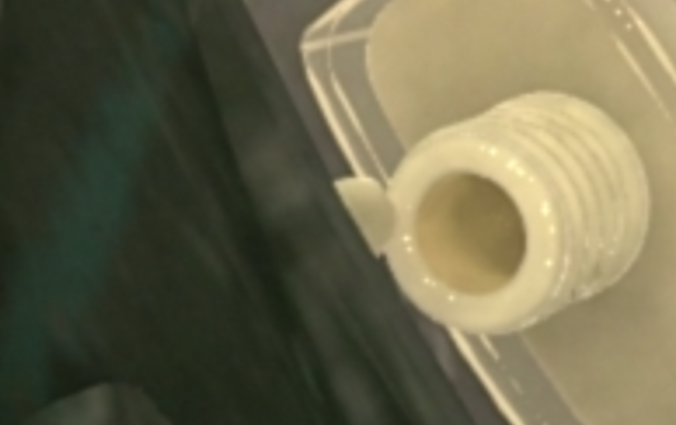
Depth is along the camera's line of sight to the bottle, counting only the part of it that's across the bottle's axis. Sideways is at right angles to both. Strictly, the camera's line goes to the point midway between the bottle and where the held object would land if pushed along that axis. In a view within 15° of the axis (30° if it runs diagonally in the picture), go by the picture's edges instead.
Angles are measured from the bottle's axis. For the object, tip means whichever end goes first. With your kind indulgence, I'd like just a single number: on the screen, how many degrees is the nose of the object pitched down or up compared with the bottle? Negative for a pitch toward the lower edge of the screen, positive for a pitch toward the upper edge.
-7°
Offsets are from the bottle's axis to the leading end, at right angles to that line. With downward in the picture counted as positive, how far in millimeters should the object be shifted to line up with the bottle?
+2 mm
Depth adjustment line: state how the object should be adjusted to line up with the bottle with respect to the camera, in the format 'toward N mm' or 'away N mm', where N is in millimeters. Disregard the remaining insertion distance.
toward 1 mm
